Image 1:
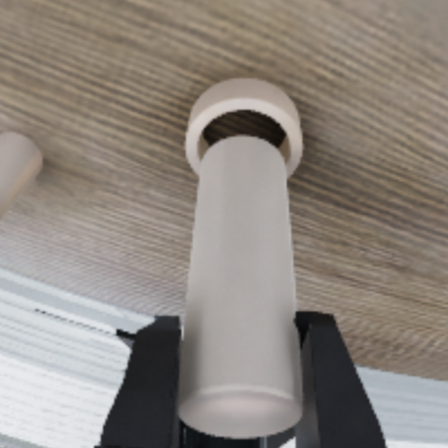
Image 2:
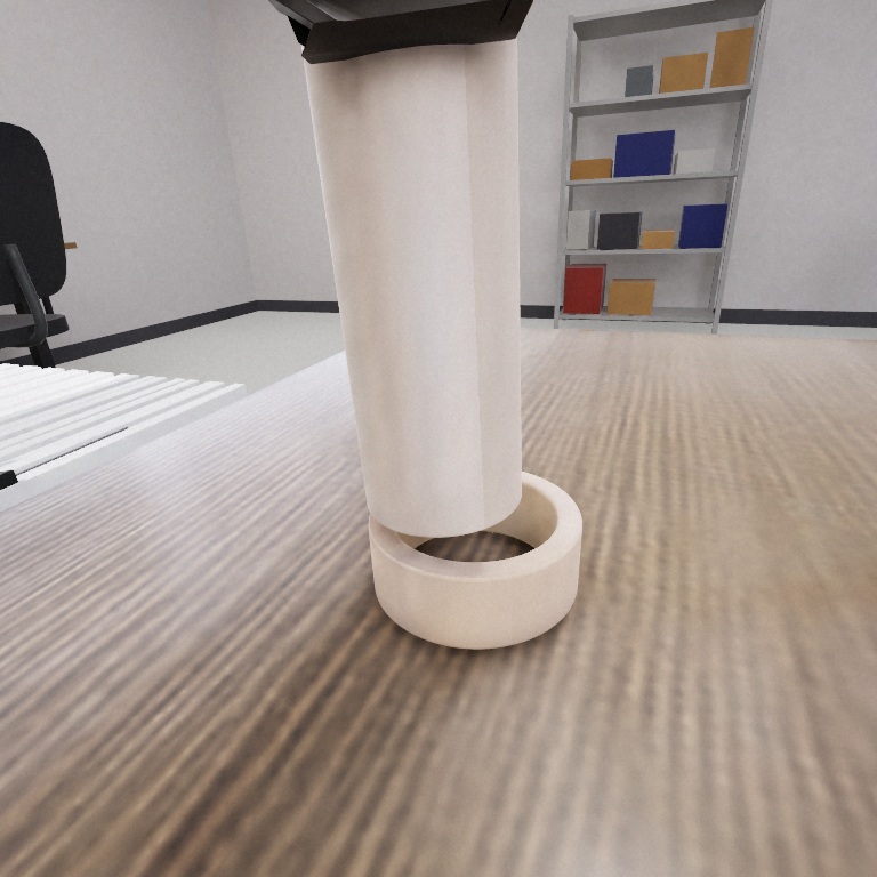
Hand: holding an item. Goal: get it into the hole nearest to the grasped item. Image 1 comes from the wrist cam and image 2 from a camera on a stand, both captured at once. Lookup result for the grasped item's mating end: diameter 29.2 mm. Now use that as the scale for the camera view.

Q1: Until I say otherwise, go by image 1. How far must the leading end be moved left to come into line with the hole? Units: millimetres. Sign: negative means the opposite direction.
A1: 0
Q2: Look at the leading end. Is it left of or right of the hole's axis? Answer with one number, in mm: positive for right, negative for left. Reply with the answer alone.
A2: 0
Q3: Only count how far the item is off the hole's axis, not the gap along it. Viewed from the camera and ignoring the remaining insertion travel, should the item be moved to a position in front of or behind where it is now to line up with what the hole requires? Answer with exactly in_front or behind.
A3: in_front
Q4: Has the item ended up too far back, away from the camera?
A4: Yes
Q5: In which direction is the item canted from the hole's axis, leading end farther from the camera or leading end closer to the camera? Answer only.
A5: closer
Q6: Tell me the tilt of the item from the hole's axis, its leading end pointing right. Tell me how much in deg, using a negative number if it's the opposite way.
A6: 0
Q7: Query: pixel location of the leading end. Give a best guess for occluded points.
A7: (242, 169)
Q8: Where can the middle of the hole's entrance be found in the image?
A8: (244, 150)
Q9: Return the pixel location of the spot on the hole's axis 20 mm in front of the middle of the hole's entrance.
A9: (243, 186)
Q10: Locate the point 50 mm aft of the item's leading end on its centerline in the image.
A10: (241, 284)
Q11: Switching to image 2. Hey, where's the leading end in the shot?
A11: (444, 494)
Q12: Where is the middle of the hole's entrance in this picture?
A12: (473, 510)
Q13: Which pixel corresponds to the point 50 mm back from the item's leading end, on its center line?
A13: (421, 208)
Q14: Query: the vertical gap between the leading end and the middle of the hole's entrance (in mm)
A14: 4 mm
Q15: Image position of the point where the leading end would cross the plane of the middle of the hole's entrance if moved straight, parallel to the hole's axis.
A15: (444, 511)
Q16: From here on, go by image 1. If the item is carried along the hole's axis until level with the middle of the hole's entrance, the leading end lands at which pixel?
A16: (243, 163)
